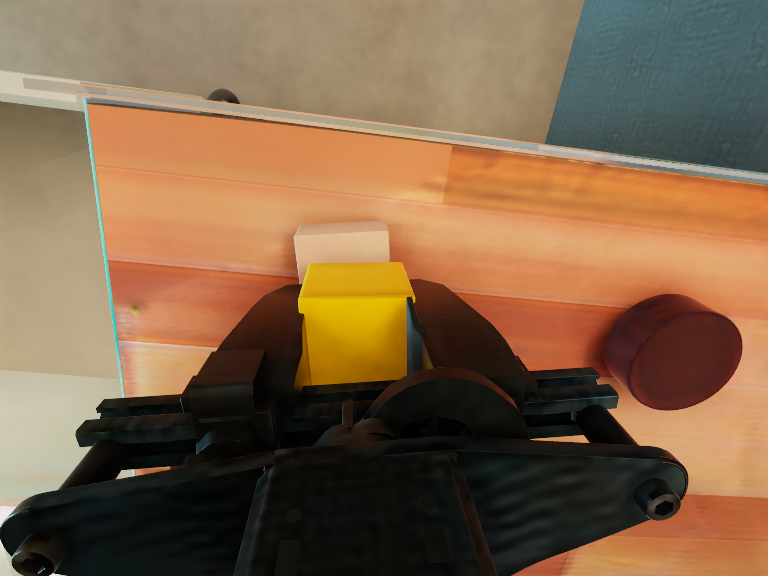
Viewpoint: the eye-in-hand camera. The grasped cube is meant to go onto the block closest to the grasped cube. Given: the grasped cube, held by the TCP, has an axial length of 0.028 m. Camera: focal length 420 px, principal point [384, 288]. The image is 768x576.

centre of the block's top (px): [344, 278]
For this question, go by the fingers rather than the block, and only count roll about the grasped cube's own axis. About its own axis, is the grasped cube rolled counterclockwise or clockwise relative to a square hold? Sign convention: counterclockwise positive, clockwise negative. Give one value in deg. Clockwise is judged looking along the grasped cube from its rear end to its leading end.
-2.0
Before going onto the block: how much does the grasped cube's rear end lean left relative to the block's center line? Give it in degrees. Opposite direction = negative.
-1.0
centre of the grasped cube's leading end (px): [356, 304]
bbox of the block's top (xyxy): [292, 230, 392, 322]
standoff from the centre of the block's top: 2.0 mm
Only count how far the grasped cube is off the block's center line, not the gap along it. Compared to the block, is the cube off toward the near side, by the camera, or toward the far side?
Toward the far side, 8.0 mm.
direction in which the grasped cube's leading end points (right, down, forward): [-0.07, -0.36, 0.93]
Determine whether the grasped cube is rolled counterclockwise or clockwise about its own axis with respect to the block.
clockwise
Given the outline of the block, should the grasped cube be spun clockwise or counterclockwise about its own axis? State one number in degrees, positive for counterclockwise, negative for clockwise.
2.8
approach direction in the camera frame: [-0.06, -0.38, 0.92]
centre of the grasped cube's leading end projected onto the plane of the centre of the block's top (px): [356, 302]
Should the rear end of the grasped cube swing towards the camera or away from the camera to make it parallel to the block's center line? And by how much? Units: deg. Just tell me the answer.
away, 1.3°
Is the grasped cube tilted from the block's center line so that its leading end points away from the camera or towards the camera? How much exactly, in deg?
away, 1.3°
